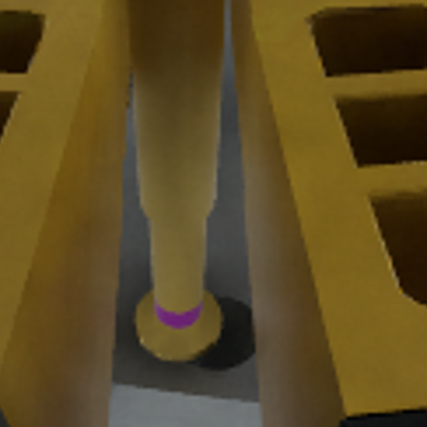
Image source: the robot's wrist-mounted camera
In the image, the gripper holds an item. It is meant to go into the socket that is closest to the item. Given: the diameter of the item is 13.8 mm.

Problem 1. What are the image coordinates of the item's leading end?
(178, 326)
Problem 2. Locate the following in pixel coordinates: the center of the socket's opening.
(217, 332)
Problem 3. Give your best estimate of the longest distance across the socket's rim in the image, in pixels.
89 px
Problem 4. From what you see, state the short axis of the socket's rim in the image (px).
75 px
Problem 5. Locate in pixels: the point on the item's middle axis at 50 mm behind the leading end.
(177, 193)
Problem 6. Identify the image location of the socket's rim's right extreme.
(261, 332)
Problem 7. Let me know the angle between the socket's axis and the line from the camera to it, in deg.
23 degrees
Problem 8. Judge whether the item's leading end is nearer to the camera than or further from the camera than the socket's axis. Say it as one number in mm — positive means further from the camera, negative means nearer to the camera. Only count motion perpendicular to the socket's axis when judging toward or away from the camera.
-0.5
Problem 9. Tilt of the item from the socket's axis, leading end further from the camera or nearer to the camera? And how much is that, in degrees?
further, 3 degrees
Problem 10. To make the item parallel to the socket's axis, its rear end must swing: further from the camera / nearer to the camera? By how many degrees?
further, 3 degrees
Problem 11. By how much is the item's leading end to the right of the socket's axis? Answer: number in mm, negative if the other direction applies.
-6.4
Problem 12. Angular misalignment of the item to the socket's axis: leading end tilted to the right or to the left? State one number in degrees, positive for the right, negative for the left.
0
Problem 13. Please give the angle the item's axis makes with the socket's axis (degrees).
3 degrees
